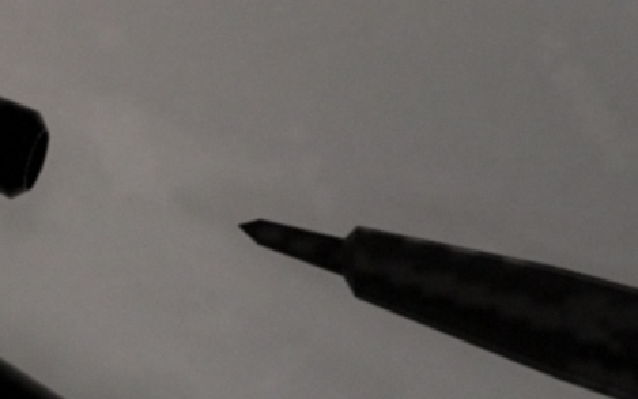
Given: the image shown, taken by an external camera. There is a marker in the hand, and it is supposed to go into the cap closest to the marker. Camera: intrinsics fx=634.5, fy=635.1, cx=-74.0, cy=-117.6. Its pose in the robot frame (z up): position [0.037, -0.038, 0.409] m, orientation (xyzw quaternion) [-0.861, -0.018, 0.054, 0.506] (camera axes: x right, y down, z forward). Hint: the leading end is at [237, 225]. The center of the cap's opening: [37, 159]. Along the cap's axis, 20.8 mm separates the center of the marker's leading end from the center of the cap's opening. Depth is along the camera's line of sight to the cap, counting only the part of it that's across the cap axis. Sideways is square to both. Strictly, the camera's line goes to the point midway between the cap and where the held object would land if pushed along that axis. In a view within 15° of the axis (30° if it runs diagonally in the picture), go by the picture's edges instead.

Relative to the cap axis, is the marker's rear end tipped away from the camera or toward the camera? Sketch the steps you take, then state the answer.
If it were straight, the marker would be seen about 91° from end-on
It's seen about 79° from end-on
Its rear end leans 91 - 79 = 12° toward the camera, so its leading end points away from the camera
Answer: Toward
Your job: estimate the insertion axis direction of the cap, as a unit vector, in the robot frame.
[-0.89, 0.45, 0.00]
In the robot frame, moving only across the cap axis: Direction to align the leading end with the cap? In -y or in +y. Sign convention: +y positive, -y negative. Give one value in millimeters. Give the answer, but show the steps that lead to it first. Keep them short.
Move down in the image ≈ 2.0 mm, along [-0.36, -0.72, -0.59]
Move away from the camera ≈ -0.5 mm, along [0.27, 0.53, -0.81]
y: 2.0 × -0.72 + -0.5 × 0.53 = -1.7 mm
Answer: -1.7
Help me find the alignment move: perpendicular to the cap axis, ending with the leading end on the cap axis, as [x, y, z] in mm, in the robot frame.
[-0.9, -1.7, -0.8]
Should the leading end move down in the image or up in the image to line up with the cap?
Down
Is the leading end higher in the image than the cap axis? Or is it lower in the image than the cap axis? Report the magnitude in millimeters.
2.0 mm higher
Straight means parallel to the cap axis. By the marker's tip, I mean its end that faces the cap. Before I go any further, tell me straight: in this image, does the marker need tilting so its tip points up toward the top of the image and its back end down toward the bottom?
Yes
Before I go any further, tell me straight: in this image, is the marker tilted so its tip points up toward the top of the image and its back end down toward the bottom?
No
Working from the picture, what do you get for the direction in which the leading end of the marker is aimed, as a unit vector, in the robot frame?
[-0.85, 0.46, -0.24]
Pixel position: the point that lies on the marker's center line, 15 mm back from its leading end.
[426, 282]
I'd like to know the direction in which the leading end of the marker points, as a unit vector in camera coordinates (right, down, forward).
[-0.79, 0.00, 0.61]
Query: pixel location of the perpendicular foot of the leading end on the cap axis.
[232, 246]
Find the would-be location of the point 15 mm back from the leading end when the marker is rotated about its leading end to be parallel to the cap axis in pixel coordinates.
[420, 303]
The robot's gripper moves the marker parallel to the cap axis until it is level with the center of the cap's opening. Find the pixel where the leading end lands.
[43, 142]
